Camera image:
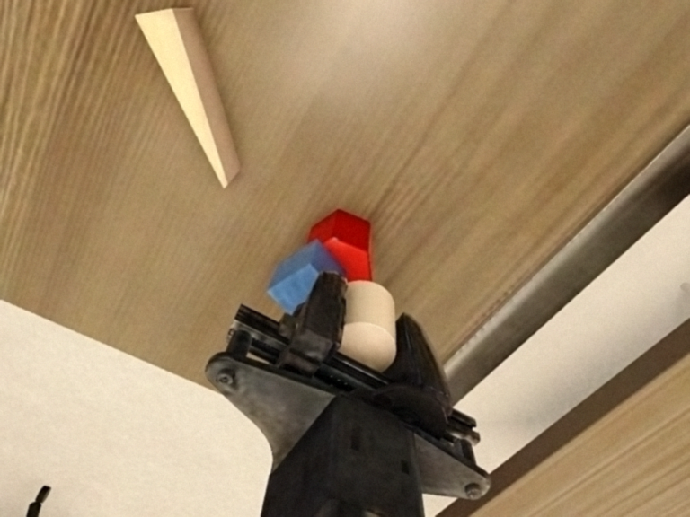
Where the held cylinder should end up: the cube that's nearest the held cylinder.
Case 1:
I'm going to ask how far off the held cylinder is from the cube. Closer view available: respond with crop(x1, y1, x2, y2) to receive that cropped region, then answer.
crop(200, 140, 560, 500)
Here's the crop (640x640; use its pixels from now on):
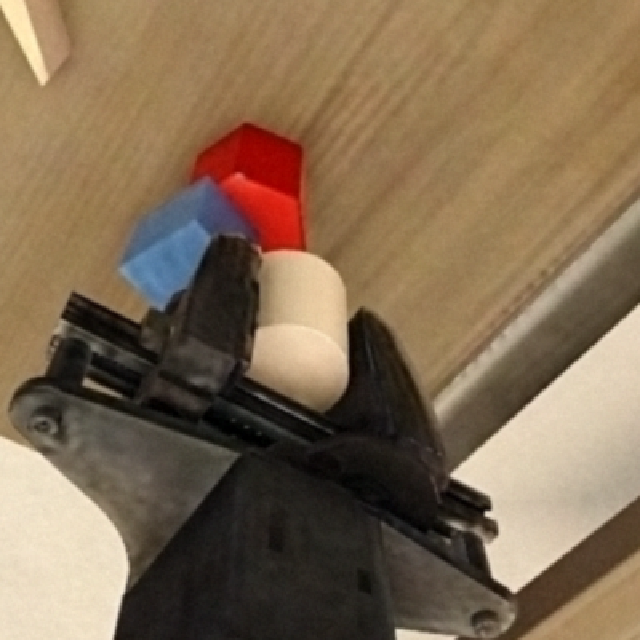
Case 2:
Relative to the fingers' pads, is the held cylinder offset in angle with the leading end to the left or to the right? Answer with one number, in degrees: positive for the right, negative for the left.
0
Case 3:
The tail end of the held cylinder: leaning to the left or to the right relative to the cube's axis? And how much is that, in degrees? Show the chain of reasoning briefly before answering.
Leading end at (286, 297)
20 mm back along its center line: (282, 349)
If it were straight, that would be at (283, 348)
The difference has a component of 0.2 px to the left
At about 4.33 px/mm, that's 0.2 / 4.33 = 0.0 mm
Its tail end leans asin(0.0 / 20) = 0° that way
Answer: 0°
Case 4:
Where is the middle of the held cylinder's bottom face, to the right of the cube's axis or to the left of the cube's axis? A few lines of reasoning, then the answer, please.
Leading end at (286, 297), cube at (185, 277)
Gap along the axis ≈ 28.5 mm
Pushed straight on, it lands at (290, 238)
Its miss has a component of 96.5 px to the right
Scale that way ≈ 3.47 px/mm
Offset = 96.5 / 3.47 = 27.8 mm
Answer: right
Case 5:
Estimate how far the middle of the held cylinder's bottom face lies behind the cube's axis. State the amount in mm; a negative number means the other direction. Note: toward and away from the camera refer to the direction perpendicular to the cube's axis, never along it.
-19.5
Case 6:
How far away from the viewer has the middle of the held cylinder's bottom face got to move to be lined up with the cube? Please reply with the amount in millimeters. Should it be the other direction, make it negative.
19.5
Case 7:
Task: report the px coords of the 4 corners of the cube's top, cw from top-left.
(115, 269), (195, 218), (256, 285), (176, 332)
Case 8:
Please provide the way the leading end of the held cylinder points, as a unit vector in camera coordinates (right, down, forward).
[0.07, -0.51, 0.86]
